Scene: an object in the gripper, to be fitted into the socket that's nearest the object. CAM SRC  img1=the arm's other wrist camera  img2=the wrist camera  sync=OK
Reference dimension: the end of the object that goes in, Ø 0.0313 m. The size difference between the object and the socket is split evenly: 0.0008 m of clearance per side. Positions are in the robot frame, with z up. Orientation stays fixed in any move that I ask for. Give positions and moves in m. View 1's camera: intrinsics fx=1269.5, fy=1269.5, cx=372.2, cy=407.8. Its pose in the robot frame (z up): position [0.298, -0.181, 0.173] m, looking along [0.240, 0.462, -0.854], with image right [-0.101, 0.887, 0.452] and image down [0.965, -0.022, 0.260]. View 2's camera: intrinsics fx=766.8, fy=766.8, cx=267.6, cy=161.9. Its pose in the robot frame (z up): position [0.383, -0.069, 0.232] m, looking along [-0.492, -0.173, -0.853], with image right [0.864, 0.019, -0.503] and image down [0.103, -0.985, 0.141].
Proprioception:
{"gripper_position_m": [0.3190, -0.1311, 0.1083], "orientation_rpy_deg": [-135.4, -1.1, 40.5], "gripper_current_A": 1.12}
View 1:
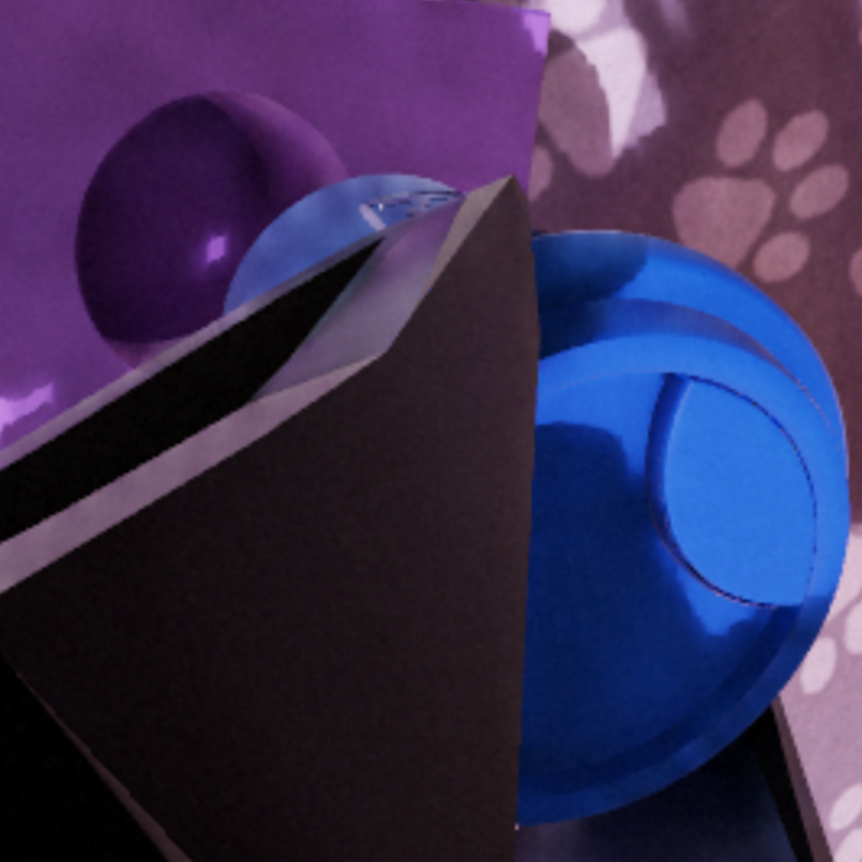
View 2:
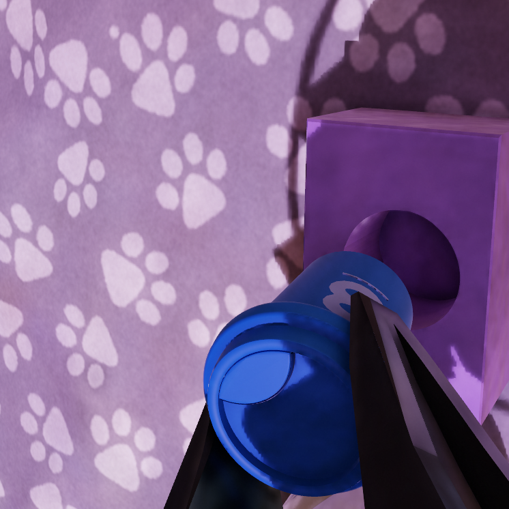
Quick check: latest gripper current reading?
1.12 A
